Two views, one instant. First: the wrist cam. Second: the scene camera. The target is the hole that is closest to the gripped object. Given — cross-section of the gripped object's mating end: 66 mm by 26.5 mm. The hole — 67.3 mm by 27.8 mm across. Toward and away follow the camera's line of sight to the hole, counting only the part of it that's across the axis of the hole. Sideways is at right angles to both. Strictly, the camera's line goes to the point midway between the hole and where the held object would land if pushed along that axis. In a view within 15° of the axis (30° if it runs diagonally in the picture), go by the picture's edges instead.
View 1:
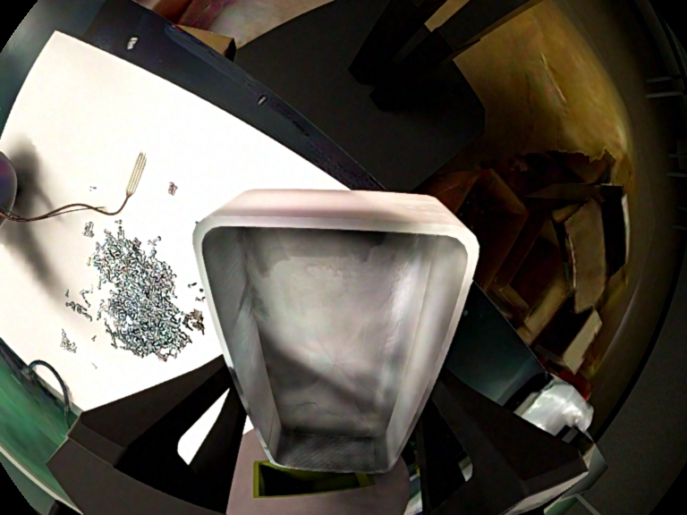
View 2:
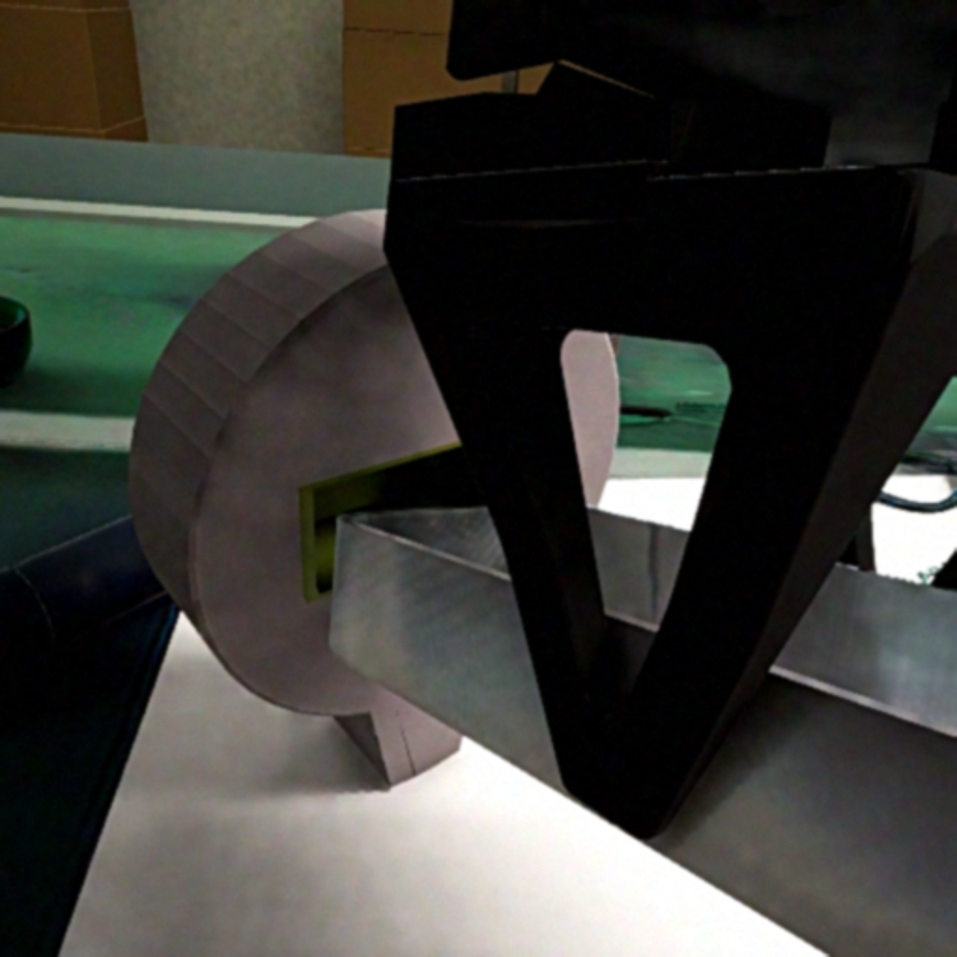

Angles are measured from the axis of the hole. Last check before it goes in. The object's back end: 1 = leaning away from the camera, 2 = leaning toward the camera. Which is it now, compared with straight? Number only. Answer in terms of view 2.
2
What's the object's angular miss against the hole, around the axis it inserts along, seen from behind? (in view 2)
14 degrees clockwise
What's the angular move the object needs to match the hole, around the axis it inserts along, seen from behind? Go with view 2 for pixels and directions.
14 degrees counterclockwise
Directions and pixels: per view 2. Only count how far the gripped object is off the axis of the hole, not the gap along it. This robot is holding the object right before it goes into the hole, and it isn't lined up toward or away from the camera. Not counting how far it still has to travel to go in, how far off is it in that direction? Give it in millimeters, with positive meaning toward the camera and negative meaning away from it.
+9 mm
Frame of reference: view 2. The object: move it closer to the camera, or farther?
Farther
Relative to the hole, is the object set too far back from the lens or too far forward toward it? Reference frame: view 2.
Too far forward toward the lens, 9 mm.
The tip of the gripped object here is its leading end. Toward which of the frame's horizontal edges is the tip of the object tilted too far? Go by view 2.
Toward the bottom edge
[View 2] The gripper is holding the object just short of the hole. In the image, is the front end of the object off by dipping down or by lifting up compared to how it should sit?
down
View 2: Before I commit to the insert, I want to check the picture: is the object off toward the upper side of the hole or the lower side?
It's off toward the lower side in the picture.
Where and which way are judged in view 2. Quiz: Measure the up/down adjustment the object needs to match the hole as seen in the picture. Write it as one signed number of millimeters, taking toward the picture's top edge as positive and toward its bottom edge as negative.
+9 mm
